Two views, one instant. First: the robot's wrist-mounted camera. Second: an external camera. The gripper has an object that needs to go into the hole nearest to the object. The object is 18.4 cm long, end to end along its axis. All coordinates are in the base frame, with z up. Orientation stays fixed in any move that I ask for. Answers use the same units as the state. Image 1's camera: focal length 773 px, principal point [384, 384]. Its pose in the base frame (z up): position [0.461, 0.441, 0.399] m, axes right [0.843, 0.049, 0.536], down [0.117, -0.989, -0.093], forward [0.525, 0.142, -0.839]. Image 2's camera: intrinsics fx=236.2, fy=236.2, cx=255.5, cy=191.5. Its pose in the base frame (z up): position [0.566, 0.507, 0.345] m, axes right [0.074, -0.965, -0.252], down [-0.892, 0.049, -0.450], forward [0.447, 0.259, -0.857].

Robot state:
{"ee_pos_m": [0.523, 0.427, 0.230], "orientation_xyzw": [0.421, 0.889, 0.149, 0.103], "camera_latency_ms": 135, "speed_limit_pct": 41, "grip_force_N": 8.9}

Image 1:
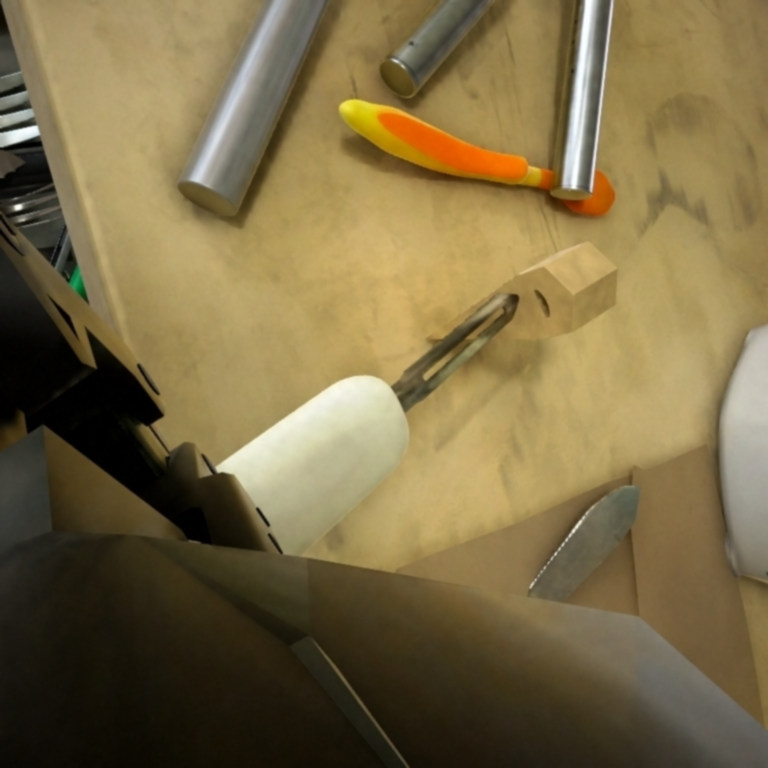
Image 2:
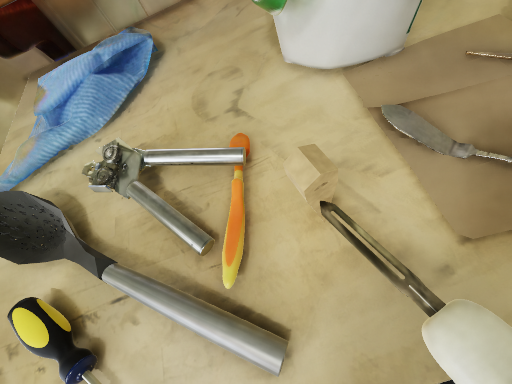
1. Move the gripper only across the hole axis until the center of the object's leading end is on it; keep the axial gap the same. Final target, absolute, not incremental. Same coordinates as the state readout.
[0.526, 0.422, 0.232]

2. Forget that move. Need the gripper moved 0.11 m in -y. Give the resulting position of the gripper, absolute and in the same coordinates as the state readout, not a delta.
[0.523, 0.317, 0.230]
